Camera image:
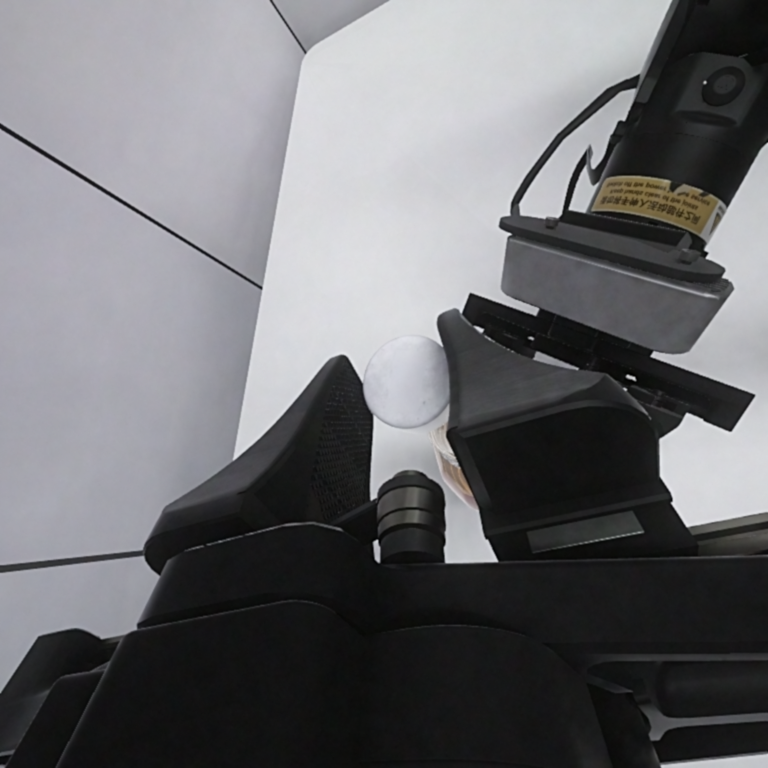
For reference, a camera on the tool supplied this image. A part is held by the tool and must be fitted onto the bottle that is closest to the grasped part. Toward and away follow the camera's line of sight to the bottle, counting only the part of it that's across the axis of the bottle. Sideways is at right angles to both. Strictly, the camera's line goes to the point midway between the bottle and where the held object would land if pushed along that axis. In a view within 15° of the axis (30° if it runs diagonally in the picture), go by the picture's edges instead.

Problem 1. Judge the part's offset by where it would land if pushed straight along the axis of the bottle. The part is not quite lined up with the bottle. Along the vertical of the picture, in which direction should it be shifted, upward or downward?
Downward
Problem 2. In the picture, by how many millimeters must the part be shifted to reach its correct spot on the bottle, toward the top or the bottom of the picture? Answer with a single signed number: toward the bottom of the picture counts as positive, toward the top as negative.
+2 mm
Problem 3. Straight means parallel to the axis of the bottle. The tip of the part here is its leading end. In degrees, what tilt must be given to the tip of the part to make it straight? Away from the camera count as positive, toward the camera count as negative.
-7°
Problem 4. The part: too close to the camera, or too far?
Too far
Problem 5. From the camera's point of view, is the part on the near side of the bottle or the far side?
The far side.
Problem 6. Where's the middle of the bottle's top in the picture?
(461,422)
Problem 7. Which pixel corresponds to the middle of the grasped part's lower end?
(417,388)
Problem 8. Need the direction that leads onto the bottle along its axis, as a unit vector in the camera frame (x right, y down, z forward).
[0.48, 0.25, 0.84]
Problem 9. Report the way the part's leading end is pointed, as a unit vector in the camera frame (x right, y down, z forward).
[0.37, 0.24, 0.90]
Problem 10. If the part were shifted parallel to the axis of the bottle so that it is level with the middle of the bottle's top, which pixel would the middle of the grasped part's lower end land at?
(425,393)
